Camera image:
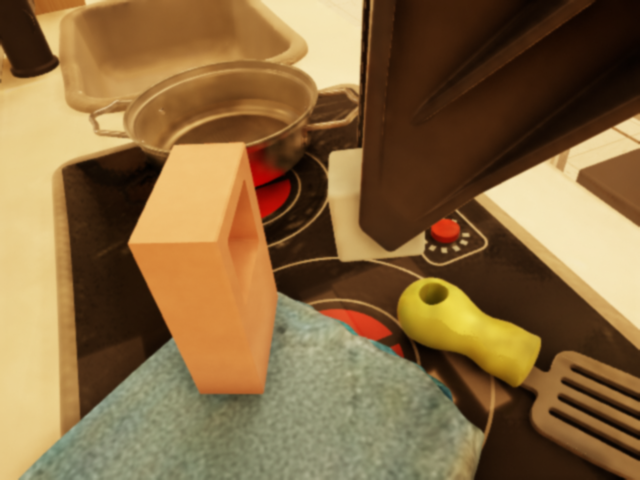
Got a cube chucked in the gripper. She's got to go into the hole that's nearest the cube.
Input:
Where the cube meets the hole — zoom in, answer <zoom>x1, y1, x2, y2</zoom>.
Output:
<zoom>110, 120, 430, 440</zoom>
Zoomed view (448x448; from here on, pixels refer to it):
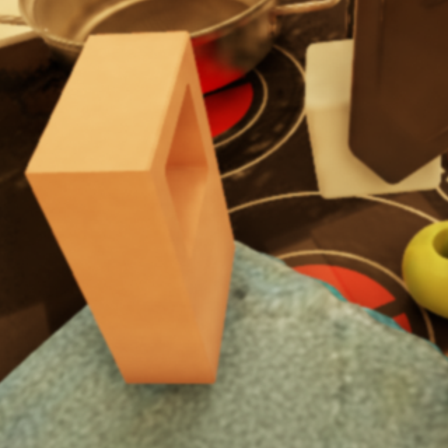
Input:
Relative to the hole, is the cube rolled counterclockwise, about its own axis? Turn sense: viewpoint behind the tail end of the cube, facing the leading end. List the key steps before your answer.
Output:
Across its leading end, its midline runs from (304, 71) to (320, 165)
Matched to the hole, that would run from (304, 74) to (320, 161)
So it's rolled about 6° clockwise
Answer: no
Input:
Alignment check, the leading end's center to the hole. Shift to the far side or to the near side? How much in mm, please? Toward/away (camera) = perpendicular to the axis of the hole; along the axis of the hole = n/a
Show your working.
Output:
Leading end at (312, 120), hole at (189, 170)
Gap along the axis ≈ 24.7 mm
Pushed straight in, it lands at (193, 123)
Its miss has a component of 5.1 px to the far side
Scale that way ≈ 1.18 px/mm
Offset = 5.1 / 1.18 = 4.3 mm
Answer: near side, 4.3 mm
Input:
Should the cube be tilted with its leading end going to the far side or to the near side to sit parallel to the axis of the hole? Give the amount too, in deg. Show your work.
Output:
If it were straight, the cube would be seen about 86° from end-on
It's seen about 85° from end-on
Its tail end leans 86 - 85 = 1° to the near side, so its leading end points to the far side
Answer: near side, 1 deg
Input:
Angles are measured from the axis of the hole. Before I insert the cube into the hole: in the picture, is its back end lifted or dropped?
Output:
Lifted
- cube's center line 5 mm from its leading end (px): (337, 117)
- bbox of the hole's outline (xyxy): [163, 79, 208, 262]
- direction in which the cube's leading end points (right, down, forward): [-0.99, 0.10, 0.12]
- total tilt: 5 deg
